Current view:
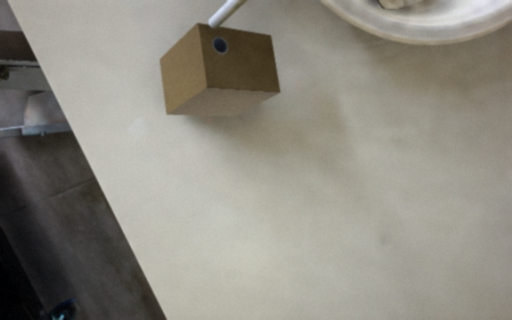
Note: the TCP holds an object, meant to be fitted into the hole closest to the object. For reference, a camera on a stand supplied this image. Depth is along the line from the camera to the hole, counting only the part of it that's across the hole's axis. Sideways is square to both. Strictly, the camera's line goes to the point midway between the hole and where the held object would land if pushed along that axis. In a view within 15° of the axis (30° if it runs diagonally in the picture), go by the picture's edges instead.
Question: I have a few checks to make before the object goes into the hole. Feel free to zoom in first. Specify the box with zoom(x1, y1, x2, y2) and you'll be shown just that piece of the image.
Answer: zoom(160, 0, 260, 100)
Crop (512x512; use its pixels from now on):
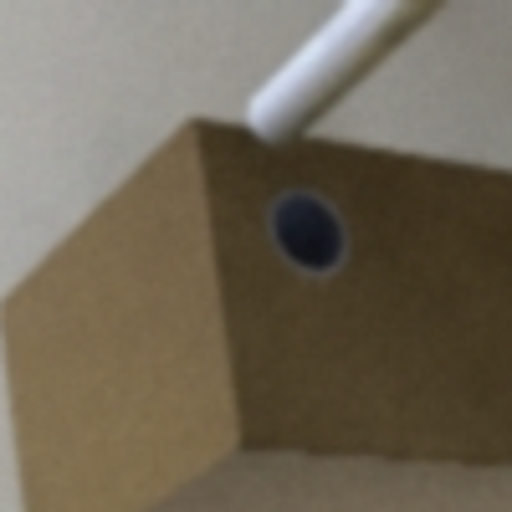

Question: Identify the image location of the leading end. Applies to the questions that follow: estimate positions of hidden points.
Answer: x=274, y=120

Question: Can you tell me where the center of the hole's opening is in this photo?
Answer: x=308, y=232

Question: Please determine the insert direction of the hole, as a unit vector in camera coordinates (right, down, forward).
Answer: [-0.58, 0.20, 0.79]

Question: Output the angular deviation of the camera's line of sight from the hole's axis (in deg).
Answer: 40.7 degrees

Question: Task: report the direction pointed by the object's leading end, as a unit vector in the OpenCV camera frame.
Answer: [-0.54, 0.16, 0.83]

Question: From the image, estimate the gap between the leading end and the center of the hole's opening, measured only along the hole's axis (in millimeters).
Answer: 4.9 mm

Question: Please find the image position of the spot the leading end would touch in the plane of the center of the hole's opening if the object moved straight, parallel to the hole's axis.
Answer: x=243, y=148

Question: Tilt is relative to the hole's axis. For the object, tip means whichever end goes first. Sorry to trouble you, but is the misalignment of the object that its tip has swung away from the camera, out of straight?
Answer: Yes

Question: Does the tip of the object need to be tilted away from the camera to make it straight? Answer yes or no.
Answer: no

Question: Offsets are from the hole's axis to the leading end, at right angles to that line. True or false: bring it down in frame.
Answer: True

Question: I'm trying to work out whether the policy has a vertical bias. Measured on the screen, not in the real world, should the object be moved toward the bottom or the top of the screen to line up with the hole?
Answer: Bottom
